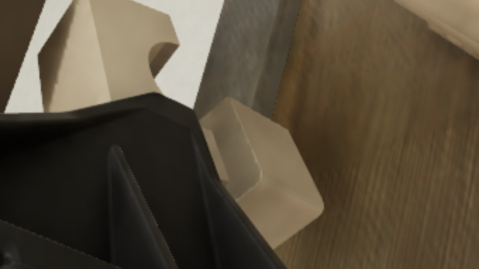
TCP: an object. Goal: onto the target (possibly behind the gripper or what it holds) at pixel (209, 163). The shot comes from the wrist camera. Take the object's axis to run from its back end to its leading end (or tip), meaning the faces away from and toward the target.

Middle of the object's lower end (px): (166, 124)
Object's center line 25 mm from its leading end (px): (85, 97)
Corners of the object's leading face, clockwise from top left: (169, 14), (230, 181), (161, 257), (119, 82)
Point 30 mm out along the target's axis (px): (134, 126)
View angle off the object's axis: 59°
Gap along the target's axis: 23.2 mm
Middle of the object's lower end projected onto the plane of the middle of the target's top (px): (222, 152)
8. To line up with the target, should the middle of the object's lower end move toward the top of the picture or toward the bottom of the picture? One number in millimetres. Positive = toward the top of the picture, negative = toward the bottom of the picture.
-4.3
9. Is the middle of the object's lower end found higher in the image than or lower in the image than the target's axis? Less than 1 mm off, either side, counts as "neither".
Higher
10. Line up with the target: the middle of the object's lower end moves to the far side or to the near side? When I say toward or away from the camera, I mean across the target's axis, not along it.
Far side
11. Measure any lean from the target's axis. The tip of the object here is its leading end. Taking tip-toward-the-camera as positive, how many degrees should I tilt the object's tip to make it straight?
-9 degrees
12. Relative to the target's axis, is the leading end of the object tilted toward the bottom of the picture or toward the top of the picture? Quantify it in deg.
Up, 8°
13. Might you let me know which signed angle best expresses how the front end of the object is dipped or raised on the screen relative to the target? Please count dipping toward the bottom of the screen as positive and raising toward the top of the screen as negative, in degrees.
-8°
